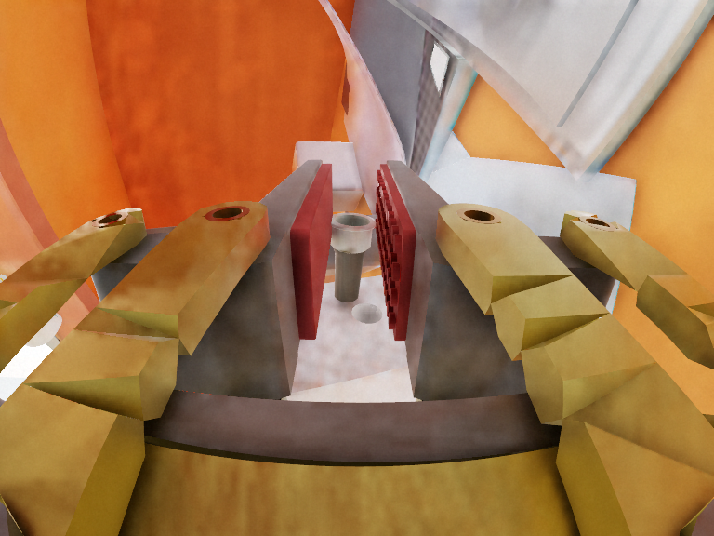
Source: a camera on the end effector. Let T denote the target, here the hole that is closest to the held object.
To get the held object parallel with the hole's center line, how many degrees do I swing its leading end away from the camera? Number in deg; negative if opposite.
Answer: 6.5

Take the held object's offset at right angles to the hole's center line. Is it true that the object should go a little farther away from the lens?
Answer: No
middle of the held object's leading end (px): [346, 296]
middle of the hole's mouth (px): [367, 313]
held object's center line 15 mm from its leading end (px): [349, 256]
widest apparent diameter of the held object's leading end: 24 px
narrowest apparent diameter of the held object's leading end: 13 px
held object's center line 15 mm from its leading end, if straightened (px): [350, 259]
